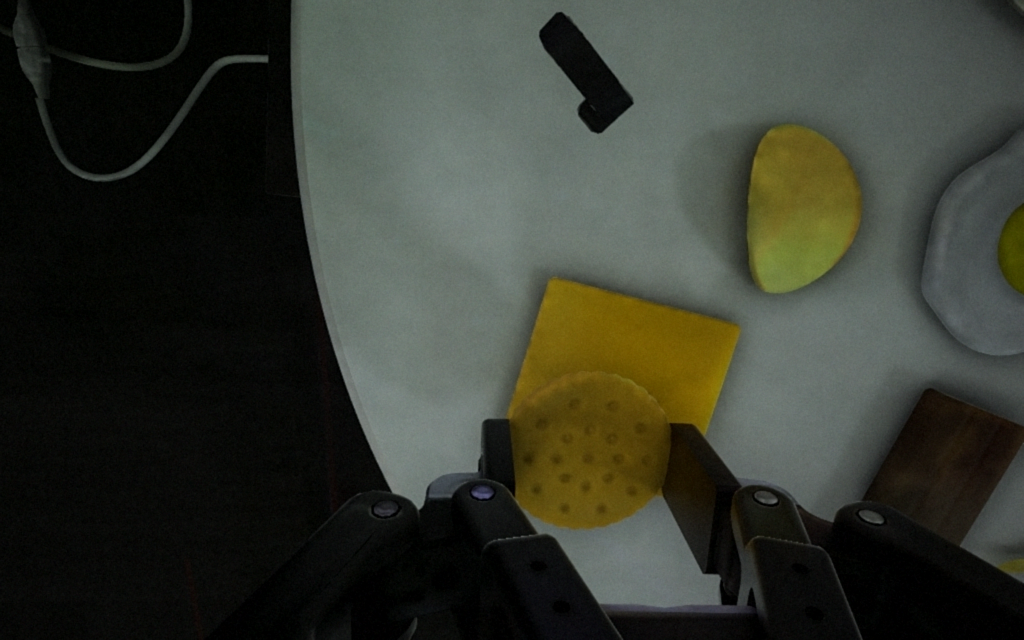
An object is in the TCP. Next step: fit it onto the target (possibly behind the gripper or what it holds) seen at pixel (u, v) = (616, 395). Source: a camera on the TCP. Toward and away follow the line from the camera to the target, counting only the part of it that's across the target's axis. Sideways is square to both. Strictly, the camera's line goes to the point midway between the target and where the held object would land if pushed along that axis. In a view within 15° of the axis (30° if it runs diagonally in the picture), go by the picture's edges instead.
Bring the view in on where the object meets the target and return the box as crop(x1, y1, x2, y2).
crop(350, 10, 980, 640)
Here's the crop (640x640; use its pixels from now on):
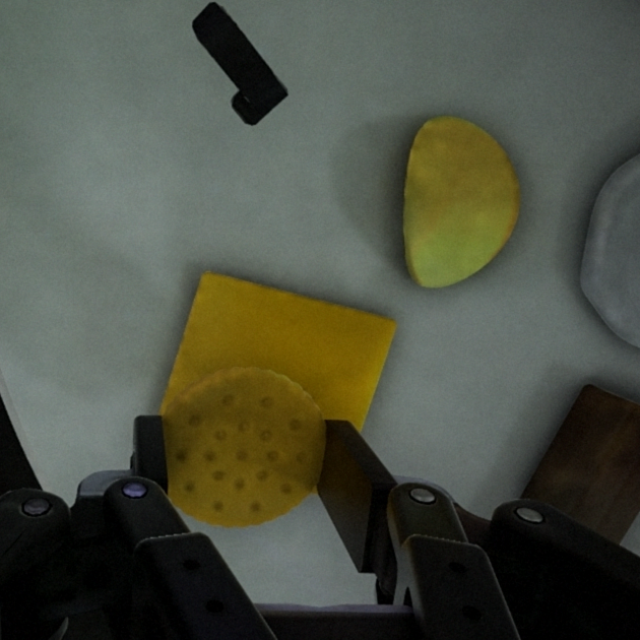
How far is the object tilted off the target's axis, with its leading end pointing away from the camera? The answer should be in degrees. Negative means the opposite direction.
-7.3
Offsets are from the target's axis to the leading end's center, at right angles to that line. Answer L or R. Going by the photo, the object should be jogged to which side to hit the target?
R
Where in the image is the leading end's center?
(238, 446)
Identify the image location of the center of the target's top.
(270, 391)
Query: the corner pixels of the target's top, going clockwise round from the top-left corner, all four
(198, 268), (401, 320), (336, 503), (145, 458)
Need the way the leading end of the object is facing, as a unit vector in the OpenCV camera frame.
[-0.04, -0.35, 0.94]
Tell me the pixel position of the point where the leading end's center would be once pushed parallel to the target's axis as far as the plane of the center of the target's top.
(225, 404)
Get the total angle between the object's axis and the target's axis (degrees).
7.5
